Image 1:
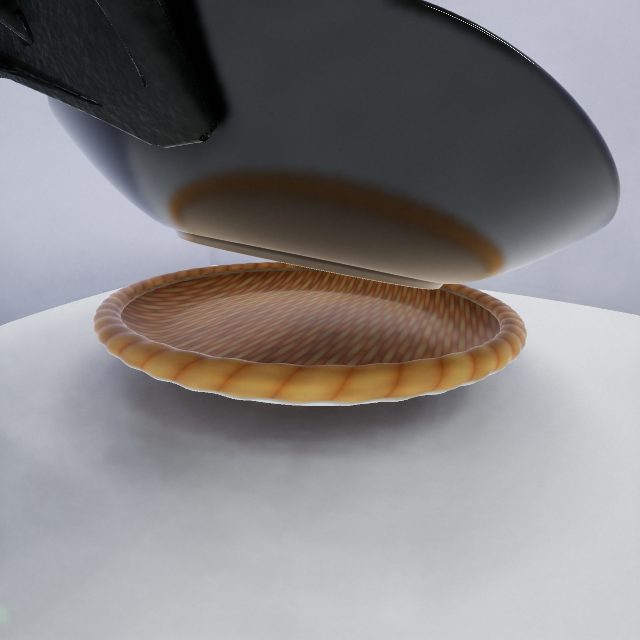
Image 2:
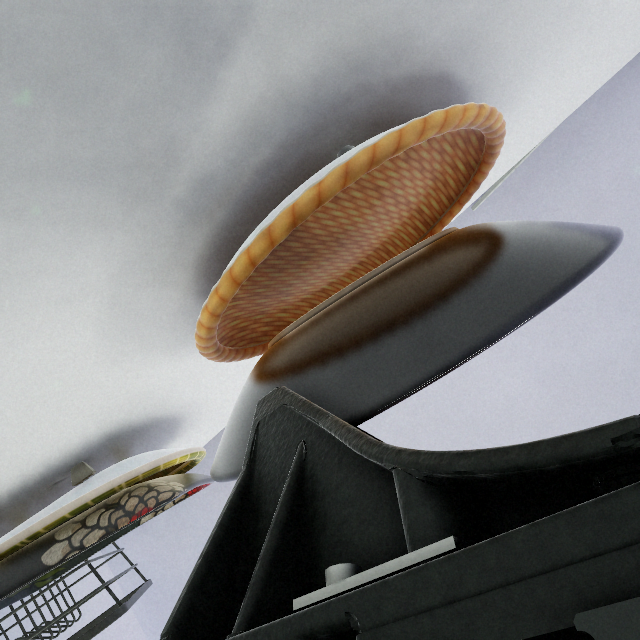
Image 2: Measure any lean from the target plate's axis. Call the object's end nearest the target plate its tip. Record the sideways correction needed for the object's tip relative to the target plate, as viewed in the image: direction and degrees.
Left, 5°
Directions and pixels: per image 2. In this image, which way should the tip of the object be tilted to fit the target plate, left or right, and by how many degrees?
Left, 5 degrees
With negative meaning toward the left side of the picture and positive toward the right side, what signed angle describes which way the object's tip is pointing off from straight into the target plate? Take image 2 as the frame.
+5°
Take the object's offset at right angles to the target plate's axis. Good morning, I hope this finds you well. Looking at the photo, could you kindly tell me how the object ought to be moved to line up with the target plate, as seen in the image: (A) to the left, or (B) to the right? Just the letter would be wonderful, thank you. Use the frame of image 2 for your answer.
B
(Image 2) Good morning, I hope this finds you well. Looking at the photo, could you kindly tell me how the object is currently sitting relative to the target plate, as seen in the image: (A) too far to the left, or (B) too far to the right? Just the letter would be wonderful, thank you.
A
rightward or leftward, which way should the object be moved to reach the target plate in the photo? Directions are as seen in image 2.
rightward
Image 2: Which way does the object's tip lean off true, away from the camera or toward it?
Toward
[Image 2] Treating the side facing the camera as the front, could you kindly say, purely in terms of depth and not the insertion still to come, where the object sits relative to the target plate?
In front of it
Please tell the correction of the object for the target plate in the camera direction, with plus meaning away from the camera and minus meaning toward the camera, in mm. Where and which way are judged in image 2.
+10.4 mm
